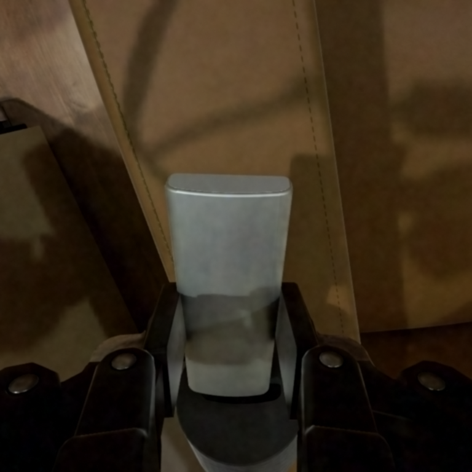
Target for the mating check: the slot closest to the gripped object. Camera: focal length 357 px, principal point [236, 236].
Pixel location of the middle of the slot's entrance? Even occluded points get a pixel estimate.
[240, 389]

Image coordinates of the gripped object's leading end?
[228, 385]

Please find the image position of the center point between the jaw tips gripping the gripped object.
[228, 308]

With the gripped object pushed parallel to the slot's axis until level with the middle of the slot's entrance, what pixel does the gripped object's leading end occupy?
[229, 389]

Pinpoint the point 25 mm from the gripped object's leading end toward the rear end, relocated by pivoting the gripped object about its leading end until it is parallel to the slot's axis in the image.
[222, 354]

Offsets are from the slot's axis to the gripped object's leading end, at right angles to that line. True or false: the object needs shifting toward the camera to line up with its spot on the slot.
True

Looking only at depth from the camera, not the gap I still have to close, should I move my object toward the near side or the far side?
Toward the near side.

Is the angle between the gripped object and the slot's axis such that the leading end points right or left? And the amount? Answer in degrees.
6 degrees left

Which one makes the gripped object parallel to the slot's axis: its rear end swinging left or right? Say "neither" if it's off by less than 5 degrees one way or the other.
left

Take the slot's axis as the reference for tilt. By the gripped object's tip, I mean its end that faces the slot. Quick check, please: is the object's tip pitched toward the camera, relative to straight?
Yes

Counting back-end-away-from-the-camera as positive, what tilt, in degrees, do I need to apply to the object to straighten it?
-6 degrees

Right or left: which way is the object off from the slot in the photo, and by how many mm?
Left, 4 mm
